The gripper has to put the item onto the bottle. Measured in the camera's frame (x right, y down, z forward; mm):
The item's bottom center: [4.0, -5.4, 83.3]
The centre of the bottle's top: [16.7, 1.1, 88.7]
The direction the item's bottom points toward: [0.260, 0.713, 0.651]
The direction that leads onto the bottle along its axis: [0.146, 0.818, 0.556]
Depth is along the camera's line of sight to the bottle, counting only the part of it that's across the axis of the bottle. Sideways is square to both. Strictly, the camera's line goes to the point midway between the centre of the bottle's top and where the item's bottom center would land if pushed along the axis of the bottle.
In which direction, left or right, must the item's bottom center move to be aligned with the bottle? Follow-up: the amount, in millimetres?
Right, 11.3 mm

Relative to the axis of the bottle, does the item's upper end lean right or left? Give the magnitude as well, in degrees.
Left, 6 degrees

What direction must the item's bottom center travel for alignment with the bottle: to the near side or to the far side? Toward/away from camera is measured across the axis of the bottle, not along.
Far side

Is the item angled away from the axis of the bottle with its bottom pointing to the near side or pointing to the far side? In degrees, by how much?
Far side, 8 degrees
